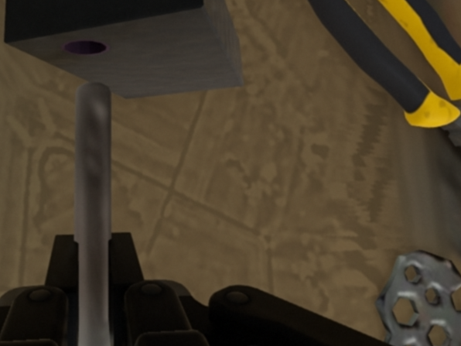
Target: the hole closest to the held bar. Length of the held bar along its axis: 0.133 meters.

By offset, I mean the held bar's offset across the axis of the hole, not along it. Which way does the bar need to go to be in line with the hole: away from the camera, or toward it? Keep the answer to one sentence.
It needs to go toward the camera.
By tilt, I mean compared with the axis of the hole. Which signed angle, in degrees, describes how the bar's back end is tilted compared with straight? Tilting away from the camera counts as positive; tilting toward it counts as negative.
+7°
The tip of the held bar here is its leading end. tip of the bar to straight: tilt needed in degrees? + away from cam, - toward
+7°
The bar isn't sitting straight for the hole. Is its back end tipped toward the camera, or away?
Away
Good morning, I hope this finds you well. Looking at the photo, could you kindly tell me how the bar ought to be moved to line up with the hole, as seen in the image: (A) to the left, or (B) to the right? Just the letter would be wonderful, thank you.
A
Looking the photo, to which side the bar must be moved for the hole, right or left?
Left
